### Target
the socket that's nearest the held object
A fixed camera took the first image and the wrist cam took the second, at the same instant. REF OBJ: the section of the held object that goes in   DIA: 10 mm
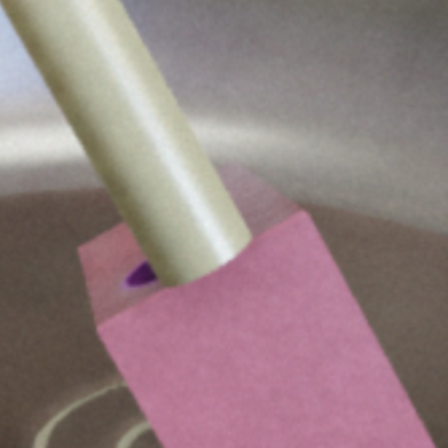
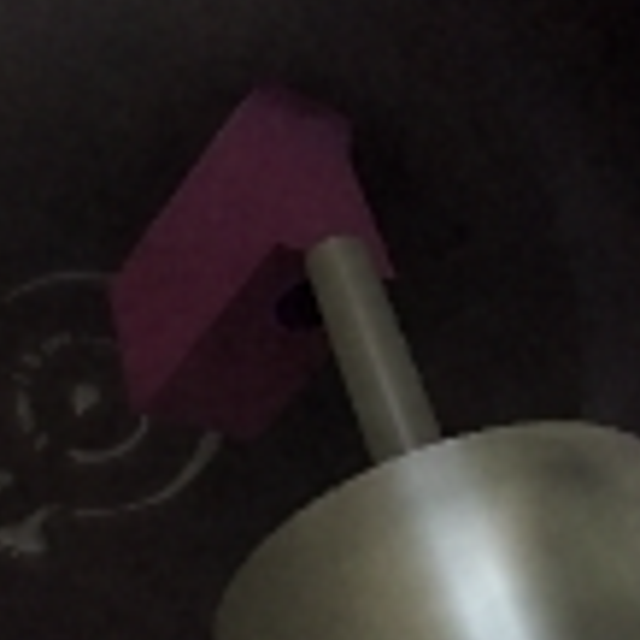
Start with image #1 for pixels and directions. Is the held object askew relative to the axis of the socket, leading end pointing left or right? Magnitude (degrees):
0 degrees
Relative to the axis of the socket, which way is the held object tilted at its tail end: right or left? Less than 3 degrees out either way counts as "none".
none
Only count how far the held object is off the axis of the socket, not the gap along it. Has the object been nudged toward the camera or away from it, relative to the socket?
Toward it
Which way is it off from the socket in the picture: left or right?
Right
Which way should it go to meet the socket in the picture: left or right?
Left
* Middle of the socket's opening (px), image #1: (175, 256)
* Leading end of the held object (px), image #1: (206, 259)
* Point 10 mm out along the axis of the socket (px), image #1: (129, 174)
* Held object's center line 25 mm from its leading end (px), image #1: (78, 35)
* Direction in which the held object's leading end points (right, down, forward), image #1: [0.49, 0.86, 0.12]
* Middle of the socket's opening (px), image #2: (310, 305)
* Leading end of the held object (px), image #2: (337, 259)
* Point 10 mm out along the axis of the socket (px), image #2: (326, 352)
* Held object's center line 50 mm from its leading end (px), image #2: (437, 531)
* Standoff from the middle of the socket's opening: 0.6 mm
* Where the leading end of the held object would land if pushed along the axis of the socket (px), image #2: (336, 256)
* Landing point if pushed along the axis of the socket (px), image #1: (209, 265)
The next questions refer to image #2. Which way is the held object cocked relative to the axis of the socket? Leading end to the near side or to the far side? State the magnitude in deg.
Near side, 1 degree
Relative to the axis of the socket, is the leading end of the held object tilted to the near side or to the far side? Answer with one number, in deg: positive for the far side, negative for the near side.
-1
